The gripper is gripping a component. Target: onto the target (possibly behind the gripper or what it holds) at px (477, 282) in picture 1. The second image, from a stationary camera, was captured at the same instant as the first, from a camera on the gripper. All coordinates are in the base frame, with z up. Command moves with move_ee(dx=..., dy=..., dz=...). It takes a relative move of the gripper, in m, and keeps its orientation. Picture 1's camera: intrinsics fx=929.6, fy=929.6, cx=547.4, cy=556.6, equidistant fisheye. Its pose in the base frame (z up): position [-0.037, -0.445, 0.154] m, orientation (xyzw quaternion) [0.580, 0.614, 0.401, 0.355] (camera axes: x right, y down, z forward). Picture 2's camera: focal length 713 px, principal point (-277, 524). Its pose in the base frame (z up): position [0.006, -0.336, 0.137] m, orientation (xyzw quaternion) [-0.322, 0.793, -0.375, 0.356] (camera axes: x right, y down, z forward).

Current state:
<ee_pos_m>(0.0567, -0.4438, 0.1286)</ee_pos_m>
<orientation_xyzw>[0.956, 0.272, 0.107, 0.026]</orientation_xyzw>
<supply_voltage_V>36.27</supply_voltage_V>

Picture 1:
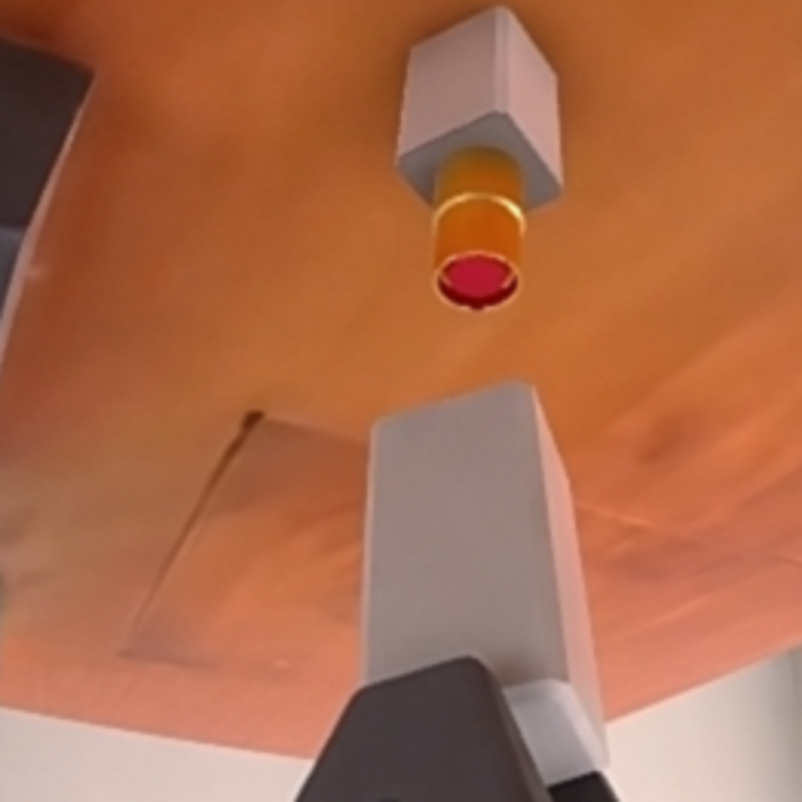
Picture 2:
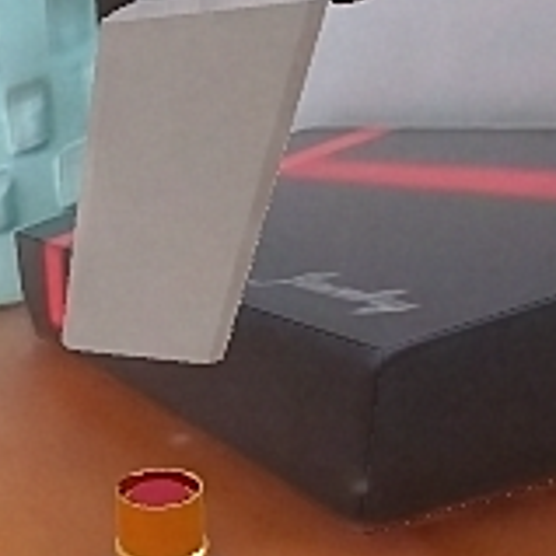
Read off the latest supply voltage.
36.27 V
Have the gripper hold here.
move_ee(dx=0.0000, dy=0.0000, dz=0.0000)
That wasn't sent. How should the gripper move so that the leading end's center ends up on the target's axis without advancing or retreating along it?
move_ee(dx=0.0000, dy=0.0002, dz=0.0000)
